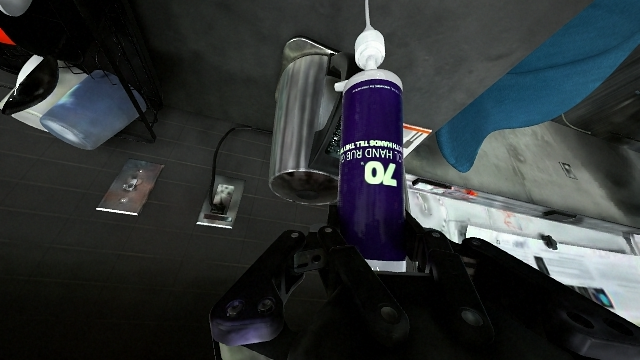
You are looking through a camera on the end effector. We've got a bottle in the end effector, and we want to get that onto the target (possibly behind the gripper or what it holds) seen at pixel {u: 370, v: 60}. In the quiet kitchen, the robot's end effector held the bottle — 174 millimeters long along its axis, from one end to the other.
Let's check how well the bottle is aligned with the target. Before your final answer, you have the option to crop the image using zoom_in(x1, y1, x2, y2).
zoom_in(290, 20, 460, 190)
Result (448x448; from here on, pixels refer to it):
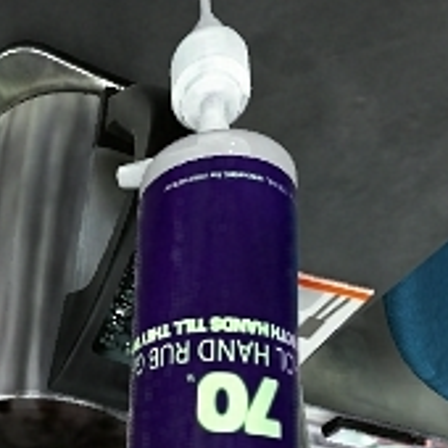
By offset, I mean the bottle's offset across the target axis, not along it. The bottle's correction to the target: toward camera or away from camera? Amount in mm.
Toward camera, 1.6 mm.
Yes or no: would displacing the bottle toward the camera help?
Yes
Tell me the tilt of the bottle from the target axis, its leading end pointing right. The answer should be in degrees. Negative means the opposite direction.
4
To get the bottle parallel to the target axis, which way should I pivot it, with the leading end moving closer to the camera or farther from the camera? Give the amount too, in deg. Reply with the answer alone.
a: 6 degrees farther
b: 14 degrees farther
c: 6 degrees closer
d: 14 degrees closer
b
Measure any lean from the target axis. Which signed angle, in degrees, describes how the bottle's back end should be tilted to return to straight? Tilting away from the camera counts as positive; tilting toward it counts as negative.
-14°
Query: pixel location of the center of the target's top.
(211, 107)
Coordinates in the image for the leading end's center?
(215, 177)
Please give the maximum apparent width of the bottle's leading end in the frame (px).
147 px
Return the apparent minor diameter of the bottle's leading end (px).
93 px
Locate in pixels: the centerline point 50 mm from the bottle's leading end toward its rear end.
(213, 324)
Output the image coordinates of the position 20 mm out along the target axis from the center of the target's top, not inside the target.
(213, 144)
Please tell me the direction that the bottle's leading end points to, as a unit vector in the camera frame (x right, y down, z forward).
[0.07, -0.97, 0.24]
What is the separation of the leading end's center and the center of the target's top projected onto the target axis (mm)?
34.1 mm
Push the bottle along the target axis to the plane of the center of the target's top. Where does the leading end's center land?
(211, 111)
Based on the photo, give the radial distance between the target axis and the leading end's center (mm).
1.6 mm
